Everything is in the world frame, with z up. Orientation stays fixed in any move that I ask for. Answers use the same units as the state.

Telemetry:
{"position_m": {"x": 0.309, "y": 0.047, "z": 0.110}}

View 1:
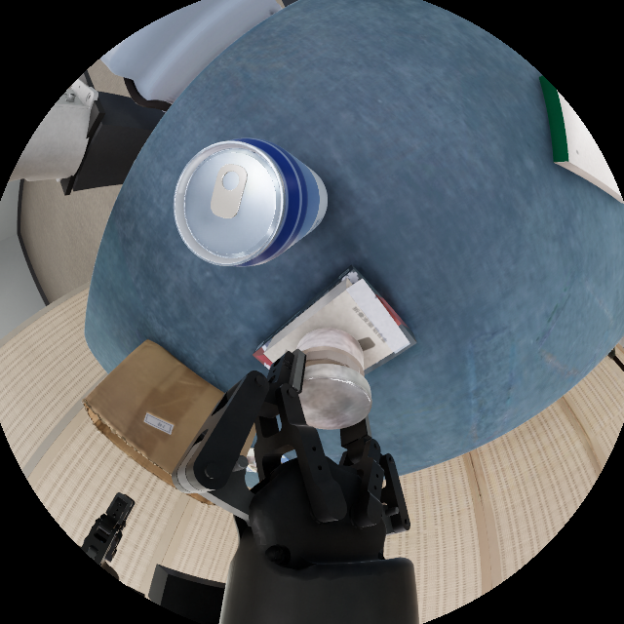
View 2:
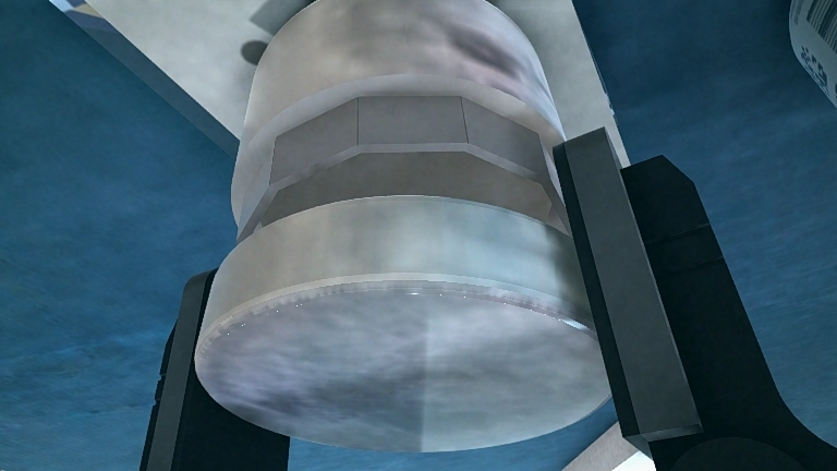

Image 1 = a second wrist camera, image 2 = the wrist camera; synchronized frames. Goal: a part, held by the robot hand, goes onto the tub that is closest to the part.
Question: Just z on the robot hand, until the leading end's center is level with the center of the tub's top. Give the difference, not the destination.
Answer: {"x": 0.000, "y": 0.000, "z": -0.007}

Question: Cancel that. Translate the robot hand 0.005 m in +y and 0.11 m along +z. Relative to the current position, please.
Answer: {"x": 0.000, "y": 0.005, "z": 0.110}
